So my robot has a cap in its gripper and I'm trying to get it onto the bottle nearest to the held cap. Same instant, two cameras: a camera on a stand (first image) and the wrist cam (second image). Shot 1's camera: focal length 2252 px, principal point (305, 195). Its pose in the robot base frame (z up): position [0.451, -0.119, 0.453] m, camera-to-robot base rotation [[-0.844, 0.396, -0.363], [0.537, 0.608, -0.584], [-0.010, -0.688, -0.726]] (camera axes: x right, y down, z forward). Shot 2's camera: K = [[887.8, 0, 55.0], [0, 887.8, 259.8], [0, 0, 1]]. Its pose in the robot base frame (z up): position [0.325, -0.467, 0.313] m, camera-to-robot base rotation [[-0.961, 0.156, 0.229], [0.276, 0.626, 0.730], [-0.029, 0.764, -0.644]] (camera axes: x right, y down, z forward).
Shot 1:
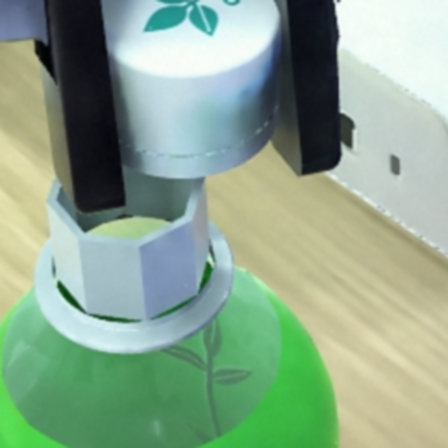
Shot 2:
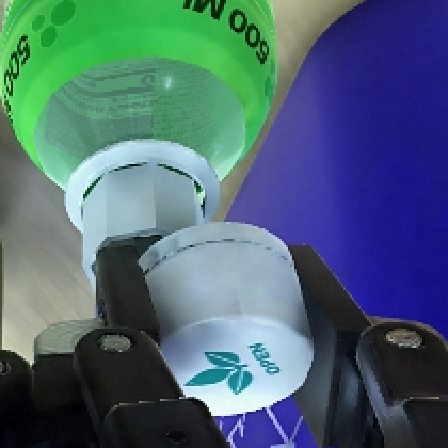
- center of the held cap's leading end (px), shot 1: (182, 112)
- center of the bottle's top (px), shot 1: (126, 188)
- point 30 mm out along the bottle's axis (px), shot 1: (111, 43)
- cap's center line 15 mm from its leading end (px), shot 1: (182, 38)
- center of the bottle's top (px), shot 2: (145, 270)
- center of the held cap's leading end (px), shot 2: (210, 277)
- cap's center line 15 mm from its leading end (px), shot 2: (222, 343)
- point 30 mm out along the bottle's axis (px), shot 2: (152, 405)
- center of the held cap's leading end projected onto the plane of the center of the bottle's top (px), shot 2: (207, 249)
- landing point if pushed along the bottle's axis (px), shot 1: (184, 143)
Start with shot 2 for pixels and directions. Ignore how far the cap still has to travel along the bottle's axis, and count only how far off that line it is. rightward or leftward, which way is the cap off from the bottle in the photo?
rightward
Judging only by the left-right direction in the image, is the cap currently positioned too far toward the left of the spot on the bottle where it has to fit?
No
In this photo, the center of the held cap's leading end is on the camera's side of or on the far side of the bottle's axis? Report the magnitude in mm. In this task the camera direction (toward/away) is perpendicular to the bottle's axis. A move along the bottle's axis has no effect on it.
4.9 mm to the camera's side
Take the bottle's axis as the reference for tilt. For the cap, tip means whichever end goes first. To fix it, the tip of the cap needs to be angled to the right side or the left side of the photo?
It needs to be angled to the right side.
